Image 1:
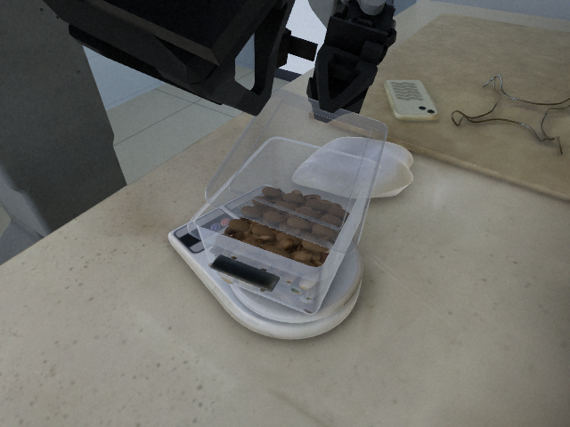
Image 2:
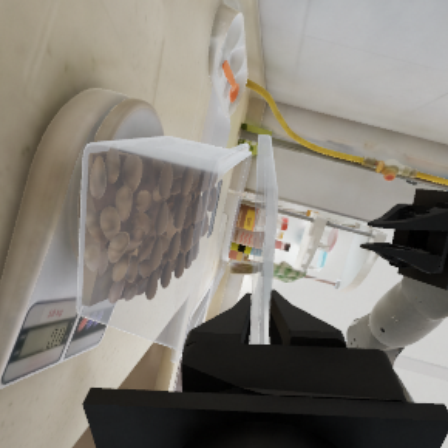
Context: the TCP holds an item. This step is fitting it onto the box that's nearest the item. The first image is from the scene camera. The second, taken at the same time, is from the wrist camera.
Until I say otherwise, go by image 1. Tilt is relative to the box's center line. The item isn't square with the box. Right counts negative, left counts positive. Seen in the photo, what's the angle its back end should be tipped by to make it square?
9°

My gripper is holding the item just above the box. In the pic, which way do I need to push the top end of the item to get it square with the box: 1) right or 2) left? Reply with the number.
2

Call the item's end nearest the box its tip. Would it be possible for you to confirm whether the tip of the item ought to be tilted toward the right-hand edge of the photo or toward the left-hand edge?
It ought to be tilted toward the right-hand edge.

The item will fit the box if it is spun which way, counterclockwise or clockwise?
clockwise

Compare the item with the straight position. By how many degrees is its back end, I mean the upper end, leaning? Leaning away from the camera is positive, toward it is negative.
-9°

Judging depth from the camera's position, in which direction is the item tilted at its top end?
Toward the camera's position

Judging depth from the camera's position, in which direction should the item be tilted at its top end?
Away from the camera's position

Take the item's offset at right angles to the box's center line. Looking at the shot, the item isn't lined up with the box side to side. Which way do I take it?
Left

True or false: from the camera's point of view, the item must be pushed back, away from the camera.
False

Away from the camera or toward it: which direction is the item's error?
Away from the camera.

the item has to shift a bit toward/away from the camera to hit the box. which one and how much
toward, 10.2 mm
